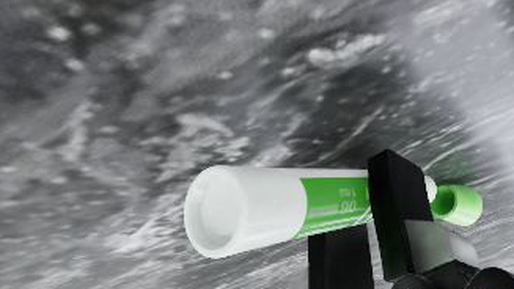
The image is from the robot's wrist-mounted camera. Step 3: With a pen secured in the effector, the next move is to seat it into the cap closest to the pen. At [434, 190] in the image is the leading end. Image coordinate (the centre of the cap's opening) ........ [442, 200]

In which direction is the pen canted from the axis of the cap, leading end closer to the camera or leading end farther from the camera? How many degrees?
farther, 10 degrees
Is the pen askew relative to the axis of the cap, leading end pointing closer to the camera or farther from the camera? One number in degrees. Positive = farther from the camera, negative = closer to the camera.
+10
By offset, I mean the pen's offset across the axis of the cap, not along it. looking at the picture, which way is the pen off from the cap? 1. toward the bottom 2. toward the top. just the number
2
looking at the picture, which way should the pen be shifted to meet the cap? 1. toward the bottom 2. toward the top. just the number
1
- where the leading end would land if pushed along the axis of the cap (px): [436, 190]
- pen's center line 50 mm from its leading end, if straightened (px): [363, 171]
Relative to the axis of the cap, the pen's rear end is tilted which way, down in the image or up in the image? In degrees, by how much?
down, 8 degrees
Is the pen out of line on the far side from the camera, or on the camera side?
On the far side from the camera, 4.1 mm.
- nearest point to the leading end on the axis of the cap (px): [440, 200]
